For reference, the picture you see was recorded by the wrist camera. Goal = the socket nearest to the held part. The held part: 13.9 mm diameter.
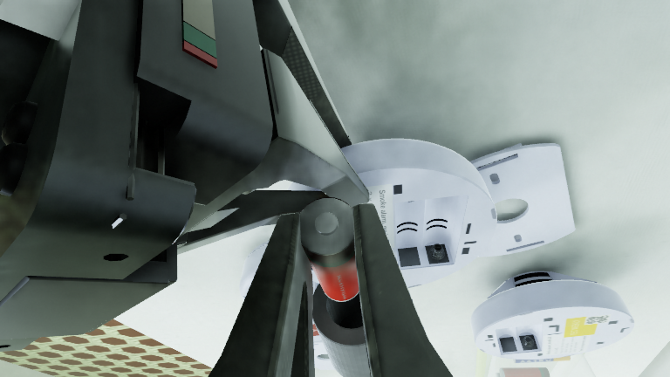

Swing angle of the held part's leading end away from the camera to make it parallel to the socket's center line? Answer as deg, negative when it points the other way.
-13.7
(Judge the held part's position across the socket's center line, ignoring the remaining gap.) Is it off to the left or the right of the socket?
left
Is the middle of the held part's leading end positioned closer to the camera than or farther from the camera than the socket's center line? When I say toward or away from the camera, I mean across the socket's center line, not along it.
Farther
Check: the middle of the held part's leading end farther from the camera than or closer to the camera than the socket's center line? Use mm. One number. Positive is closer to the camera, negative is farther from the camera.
-4.5
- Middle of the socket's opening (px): (351, 302)
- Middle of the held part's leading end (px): (341, 280)
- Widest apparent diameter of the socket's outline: 52 px
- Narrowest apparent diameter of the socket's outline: 49 px
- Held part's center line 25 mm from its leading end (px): (335, 258)
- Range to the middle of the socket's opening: 13.1 cm
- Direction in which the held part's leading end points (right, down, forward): [0.08, 0.48, 0.87]
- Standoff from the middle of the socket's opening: 8.4 mm
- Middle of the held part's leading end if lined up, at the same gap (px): (349, 291)
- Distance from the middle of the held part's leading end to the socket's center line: 4.9 mm
